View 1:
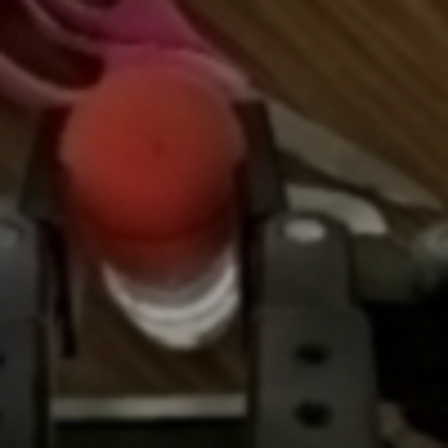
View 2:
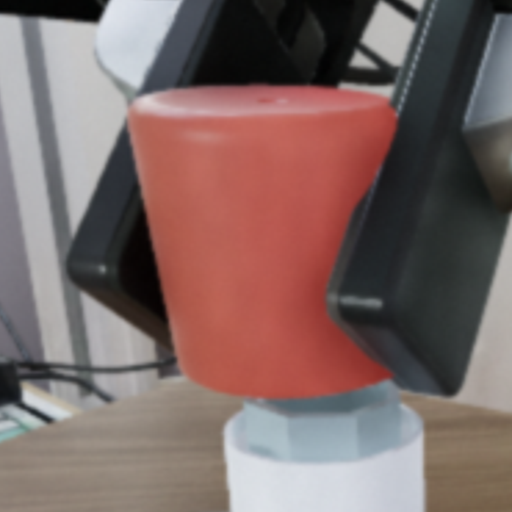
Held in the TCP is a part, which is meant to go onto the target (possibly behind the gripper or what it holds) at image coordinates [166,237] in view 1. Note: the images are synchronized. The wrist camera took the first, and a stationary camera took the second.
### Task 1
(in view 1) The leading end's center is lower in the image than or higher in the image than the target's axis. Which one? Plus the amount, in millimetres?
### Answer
higher, 5 mm
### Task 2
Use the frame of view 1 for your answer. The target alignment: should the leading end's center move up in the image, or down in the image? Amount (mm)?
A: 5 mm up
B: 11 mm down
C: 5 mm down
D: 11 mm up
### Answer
C
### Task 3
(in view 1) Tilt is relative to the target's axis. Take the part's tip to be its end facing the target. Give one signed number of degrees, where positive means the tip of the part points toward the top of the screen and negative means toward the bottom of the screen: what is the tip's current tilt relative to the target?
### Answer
-6
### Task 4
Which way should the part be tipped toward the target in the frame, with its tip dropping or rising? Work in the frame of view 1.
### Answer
rising
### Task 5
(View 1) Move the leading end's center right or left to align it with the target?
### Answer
right
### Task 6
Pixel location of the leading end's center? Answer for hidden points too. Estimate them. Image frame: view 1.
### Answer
(158, 203)
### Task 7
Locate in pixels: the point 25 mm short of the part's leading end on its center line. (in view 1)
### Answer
(152, 152)
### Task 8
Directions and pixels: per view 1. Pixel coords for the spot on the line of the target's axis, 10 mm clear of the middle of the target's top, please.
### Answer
(163, 227)
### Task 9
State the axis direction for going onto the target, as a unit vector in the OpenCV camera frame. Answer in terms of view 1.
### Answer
[-0.01, 0.40, 0.92]
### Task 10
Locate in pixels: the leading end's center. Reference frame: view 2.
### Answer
(306, 350)
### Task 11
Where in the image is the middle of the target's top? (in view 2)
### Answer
(324, 390)
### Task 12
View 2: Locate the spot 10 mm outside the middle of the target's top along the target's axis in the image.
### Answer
(320, 309)
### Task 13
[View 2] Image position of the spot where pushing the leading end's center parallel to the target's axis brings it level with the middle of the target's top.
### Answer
(310, 403)
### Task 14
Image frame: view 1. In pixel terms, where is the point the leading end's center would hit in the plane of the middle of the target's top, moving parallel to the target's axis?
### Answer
(160, 210)
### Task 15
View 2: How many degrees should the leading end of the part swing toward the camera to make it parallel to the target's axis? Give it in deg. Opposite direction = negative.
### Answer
4
